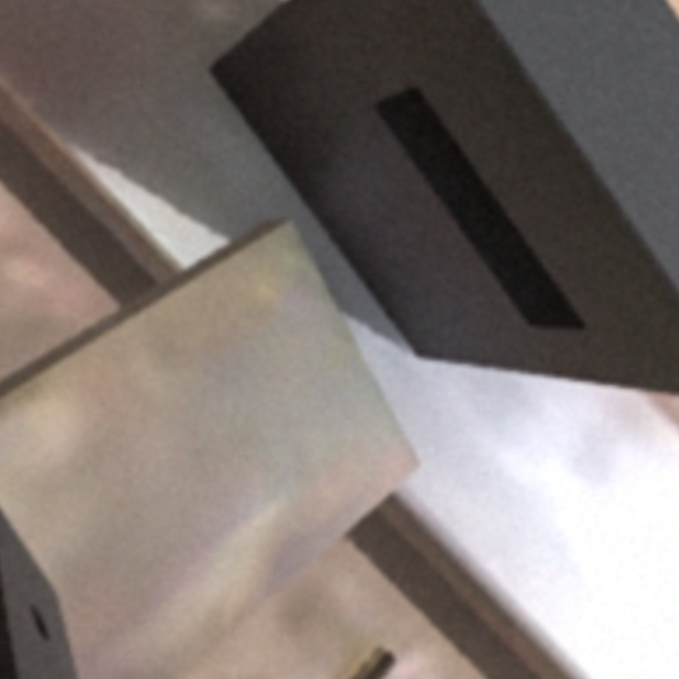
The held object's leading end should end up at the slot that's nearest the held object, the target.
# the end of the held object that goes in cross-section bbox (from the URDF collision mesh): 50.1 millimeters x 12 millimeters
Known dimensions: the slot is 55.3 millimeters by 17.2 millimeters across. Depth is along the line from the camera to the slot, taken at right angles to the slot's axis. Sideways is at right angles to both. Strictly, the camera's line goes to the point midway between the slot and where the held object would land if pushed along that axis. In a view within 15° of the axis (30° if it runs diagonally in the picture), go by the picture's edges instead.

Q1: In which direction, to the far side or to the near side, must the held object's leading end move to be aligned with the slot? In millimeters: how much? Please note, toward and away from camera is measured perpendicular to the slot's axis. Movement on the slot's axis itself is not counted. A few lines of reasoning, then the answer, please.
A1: Leading end at [340, 341], slot at [476, 213]
Gap along the axis ≈ 34.7 mm
Pushed straight in, it lands at [464, 224]
Its miss has a component of 16.4 px to the far side
Scale that way ≈ 2.49 px/mm
Offset = 16.4 / 2.49 = 6.6 mm
=> 6.6 mm to the near side
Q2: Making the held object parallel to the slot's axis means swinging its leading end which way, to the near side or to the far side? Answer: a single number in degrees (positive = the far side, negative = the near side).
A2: -6
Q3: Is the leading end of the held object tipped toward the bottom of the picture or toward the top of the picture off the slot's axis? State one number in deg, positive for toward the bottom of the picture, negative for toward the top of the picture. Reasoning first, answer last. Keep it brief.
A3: Leading end at [340, 341]
50 mm back along its center line: [96, 524]
If it were straight, that would be at [116, 554]
The difference has a component of 35.1 px toward the top of the picture
At about 6.67 px/mm, that's 35.1 / 6.67 = 5.3 mm
Its tail end leans asin(5.3 / 50) = 6° that way, so its leading end points toward the bottom of the picture
=> 6
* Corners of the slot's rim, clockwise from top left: [372, 104], [416, 85], [588, 330], [530, 326]
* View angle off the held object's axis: 67 deg
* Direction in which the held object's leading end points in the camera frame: [0.77, -0.43, 0.47]
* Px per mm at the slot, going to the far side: 2.6
